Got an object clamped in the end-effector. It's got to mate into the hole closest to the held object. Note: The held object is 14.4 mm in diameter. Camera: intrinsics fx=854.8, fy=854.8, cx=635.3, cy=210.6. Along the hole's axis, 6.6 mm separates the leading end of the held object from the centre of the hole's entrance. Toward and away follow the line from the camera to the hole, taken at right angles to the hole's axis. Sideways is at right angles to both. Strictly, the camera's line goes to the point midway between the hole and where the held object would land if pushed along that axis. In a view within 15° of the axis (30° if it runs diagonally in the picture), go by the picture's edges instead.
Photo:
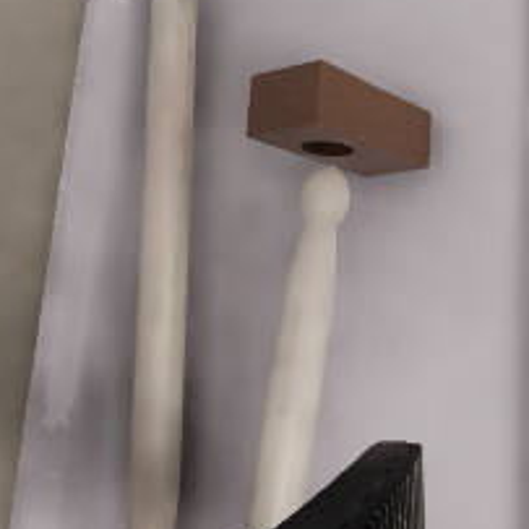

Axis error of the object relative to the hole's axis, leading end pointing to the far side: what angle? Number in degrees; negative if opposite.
-2
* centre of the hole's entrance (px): x=327, y=149
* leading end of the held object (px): x=328, y=166
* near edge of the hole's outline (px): x=327, y=141
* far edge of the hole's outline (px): x=326, y=156
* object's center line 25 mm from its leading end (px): x=316, y=249
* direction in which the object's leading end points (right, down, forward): [0.07, -0.97, 0.22]
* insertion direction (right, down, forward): [-0.01, -0.97, 0.23]
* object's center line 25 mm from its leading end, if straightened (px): x=322, y=249
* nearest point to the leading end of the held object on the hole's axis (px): x=325, y=170
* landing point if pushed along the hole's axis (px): x=330, y=145
